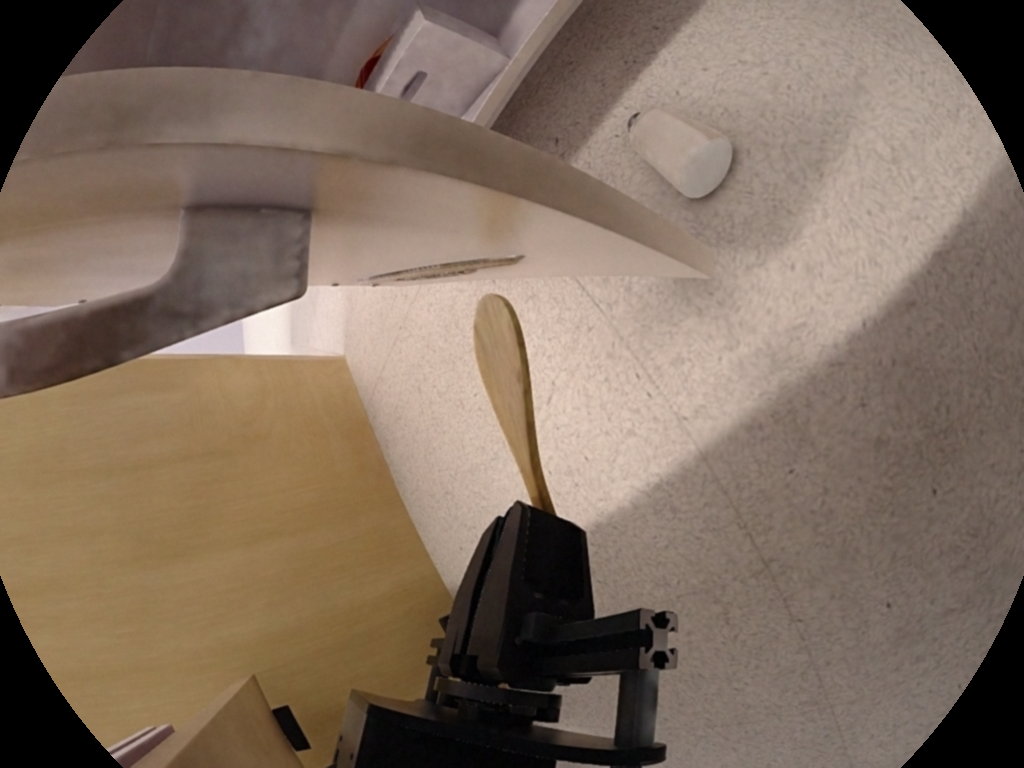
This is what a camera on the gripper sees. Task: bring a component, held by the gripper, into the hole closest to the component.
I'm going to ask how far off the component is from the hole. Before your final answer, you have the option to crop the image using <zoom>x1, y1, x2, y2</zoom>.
<zoom>220, 0, 790, 570</zoom>
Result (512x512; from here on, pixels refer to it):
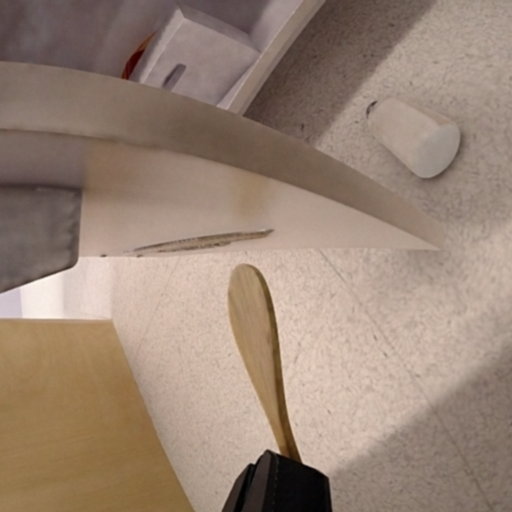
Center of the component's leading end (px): (237, 270)
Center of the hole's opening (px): (170, 81)
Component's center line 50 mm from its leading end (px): (263, 356)
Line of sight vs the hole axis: 33°
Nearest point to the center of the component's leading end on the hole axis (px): (223, 260)
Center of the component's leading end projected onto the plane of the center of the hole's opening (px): (182, 95)
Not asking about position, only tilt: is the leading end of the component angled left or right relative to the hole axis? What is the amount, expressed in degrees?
Right, 1°
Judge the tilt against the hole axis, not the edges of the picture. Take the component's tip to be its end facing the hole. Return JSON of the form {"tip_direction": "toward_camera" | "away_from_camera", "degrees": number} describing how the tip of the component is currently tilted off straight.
{"tip_direction": "away_from_camera", "degrees": 21}
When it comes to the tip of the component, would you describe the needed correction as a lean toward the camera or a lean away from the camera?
Toward
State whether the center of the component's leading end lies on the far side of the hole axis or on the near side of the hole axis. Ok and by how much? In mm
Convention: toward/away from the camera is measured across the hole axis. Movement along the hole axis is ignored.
Far side, 16.1 mm
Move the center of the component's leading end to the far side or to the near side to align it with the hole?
Near side
